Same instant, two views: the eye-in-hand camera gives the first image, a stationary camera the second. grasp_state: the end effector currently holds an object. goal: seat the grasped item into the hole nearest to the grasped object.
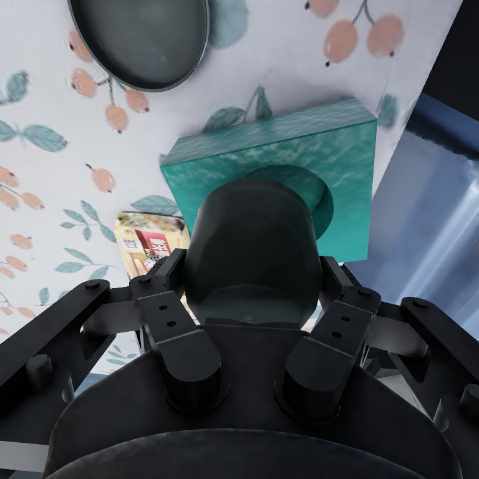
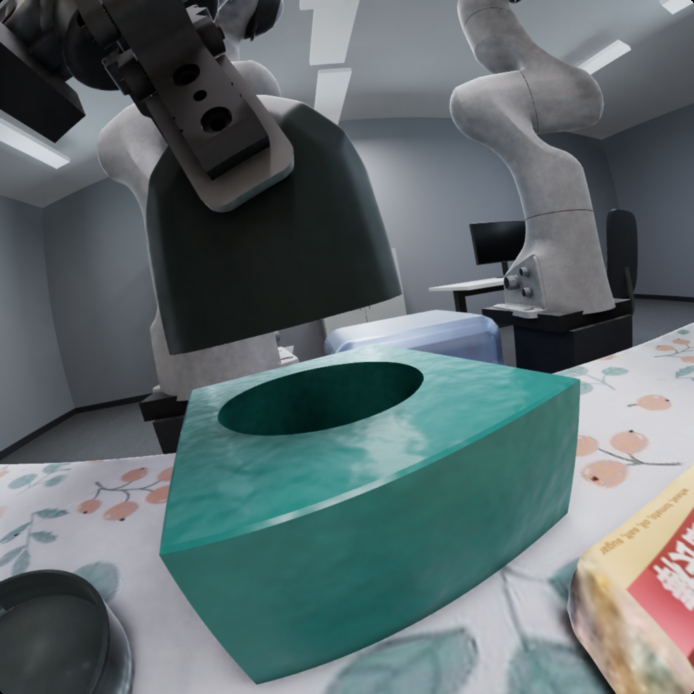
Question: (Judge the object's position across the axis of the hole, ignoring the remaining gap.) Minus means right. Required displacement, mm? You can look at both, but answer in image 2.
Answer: -6.7 mm

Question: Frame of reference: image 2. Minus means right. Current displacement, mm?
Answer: 6.7 mm

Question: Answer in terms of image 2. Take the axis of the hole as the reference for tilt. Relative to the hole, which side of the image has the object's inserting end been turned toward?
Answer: Right

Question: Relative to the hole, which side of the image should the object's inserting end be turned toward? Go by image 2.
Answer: Left

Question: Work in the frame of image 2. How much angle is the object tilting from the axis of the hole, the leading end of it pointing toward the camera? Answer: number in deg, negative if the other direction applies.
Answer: 1

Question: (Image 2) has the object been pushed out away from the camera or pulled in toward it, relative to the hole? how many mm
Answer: pulled in toward the camera, 17.7 mm

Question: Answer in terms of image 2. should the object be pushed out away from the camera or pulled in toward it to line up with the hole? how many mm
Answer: pushed out away from the camera, 17.7 mm
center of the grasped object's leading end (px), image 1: (253, 232)
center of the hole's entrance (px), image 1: (277, 215)
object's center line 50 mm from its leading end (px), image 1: (251, 290)
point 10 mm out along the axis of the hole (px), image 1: (278, 223)
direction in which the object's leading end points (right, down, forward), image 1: [0.06, -0.61, 0.79]
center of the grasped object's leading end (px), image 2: (285, 320)
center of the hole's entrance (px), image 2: (319, 389)
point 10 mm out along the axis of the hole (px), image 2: (314, 365)
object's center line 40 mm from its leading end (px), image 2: (257, 204)
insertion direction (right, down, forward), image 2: [0.18, 0.97, 0.17]
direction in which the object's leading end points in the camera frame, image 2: [0.23, 0.96, 0.16]
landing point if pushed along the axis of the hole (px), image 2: (304, 407)
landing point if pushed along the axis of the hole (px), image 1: (254, 206)

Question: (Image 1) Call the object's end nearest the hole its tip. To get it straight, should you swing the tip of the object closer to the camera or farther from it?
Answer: closer

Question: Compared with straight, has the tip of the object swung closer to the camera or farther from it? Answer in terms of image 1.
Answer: farther
